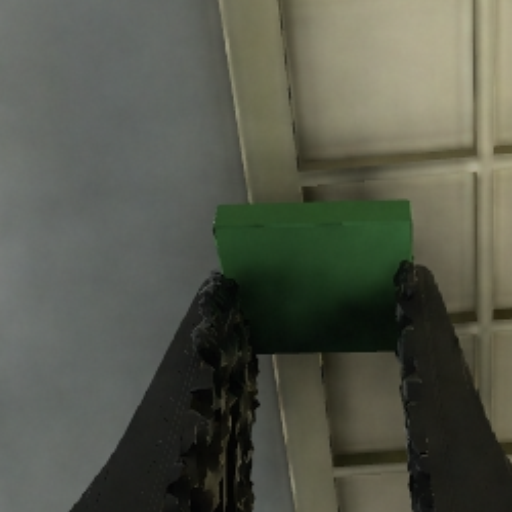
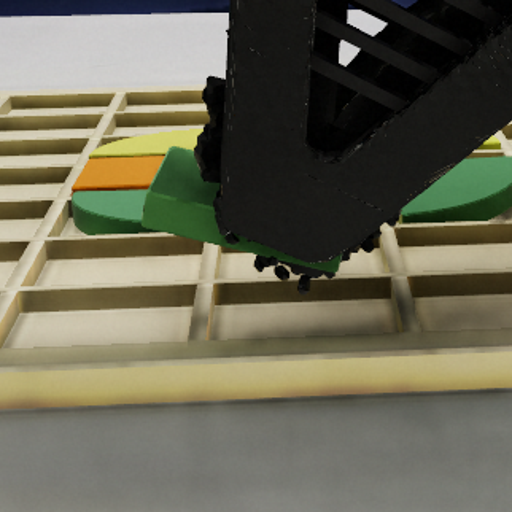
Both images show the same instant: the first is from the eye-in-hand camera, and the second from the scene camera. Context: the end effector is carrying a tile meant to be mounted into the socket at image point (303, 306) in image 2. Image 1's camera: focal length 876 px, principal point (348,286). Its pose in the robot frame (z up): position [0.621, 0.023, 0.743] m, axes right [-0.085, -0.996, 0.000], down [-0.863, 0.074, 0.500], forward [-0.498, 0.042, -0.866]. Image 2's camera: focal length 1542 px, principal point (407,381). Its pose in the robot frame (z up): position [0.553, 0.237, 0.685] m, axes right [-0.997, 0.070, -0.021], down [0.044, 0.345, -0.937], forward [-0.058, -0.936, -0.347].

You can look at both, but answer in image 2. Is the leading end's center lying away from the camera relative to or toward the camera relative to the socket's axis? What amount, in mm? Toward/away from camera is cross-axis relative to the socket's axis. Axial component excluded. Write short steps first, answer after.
Image 2: leading end at (246,223), socket at (303,306)
Image 1: leading end at (320,270), socket at (392,257)
Let g be the gap along the axis, d the offset away from image 2's camera, and s the offset to the right in image 2
s ≈ -7.4 mm
In image 2 it looks 11.7 mm out along the axis: 0.95 g + 0.3 d + 0.01 s = 11.7
In image 1 it looks -10.5 mm across the axis (right is positive): 1.0 d = -10.5
Solving: g = 15.7 mm, d = -10.5 mm
Answer: toward, 10.5 mm
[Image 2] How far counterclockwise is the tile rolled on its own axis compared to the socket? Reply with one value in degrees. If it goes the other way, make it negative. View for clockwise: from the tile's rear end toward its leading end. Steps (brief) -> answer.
Across its leading end, its midline runs from (151,200) to (339,245)
Matched to the socket, that would run from (151,201) to (339,244)
So it's rolled about 2° clockwise
Answer: -2
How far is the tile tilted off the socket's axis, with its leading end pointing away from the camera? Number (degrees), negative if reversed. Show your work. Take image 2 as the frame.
If it were straight, the tile would be seen about 76° from end-on
It's seen about 74° from end-on
Its rear end leans 76 - 74 = 2° toward the camera, so its leading end points away from the camera
Answer: 2
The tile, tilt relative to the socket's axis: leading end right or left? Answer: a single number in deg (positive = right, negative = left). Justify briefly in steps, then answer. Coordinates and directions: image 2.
Leading end at (246,223)
10 mm back along its center line: (262,152)
If it were straight, that would be at (241,150)
The difference has a component of 20.4 px right
At about 7.54 px/mm, that's 20.4 / 7.54 = 2.7 mm
Its rear end leans asin(2.7 / 10) = 16° that way, so its leading end points left
Answer: -16
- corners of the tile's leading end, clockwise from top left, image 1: (215,203), (411,197), (410,328), (241,331)
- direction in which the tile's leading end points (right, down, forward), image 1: [0.01, -0.72, 0.70]
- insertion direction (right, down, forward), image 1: [0.00, -0.50, 0.87]
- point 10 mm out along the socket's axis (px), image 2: (300,240)
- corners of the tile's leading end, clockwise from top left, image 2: (163,176), (340,219), (337,274), (138,227)
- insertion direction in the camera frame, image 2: [0.02, 0.94, 0.35]
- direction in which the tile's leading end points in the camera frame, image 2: [-0.25, 0.90, 0.35]
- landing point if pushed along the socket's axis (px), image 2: (252,331)
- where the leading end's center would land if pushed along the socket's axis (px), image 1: (322,222)
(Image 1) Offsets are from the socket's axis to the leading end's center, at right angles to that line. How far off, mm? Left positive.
11.0 mm
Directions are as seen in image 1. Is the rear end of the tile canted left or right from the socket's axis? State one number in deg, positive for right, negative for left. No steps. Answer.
-1
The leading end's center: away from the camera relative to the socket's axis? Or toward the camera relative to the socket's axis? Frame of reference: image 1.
toward
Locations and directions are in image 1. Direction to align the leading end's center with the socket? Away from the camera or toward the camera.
away
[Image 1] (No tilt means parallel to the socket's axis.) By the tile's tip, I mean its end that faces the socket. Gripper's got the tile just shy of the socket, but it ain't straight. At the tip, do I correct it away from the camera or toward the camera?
Away
